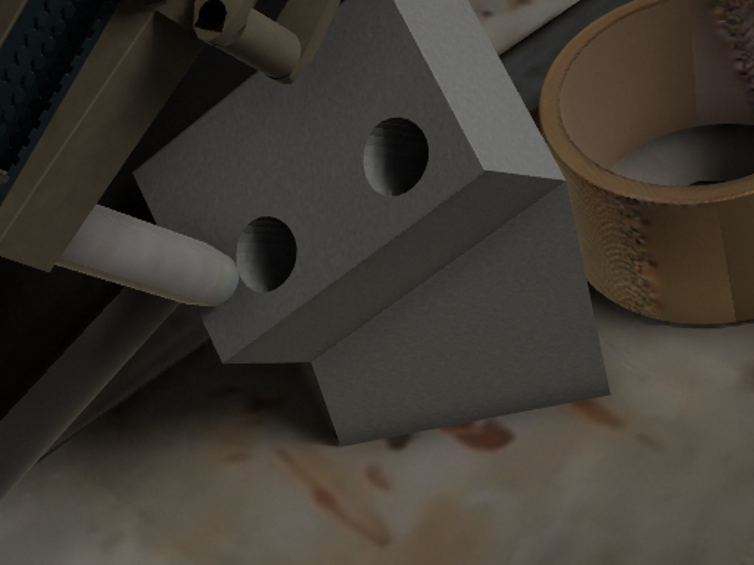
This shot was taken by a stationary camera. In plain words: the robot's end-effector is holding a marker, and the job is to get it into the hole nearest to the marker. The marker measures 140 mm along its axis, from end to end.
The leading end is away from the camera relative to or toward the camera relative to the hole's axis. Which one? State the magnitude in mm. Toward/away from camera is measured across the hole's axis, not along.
11 mm away
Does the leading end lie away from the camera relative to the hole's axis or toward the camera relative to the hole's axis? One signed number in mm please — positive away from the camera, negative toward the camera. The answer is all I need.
+11
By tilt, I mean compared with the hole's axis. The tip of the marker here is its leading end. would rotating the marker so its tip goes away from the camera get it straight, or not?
no
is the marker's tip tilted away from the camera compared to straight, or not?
yes
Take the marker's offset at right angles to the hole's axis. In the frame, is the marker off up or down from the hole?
down
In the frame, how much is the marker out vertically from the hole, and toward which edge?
7 mm, toward the bottom edge
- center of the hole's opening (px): [266, 255]
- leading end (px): [218, 281]
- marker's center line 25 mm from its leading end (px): [163, 264]
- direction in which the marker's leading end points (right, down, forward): [0.45, 0.16, 0.88]
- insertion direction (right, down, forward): [0.54, 0.02, 0.84]
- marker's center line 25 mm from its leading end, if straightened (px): [153, 278]
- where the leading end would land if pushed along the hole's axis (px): [227, 281]
